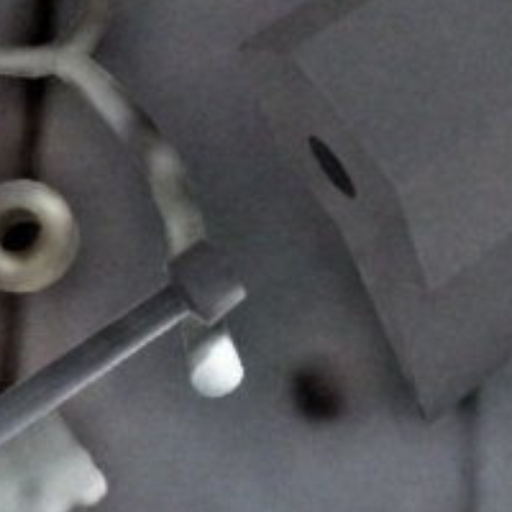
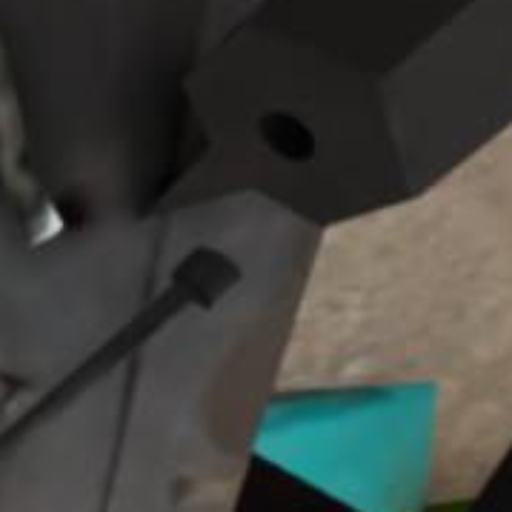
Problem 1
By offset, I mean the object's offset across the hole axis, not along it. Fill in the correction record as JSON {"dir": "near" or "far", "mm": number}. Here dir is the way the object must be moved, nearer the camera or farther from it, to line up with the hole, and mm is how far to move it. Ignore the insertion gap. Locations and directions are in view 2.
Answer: {"dir": "far", "mm": 3}

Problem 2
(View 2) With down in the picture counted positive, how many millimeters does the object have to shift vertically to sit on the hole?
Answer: -7 mm

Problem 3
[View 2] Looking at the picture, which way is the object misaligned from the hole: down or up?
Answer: Down
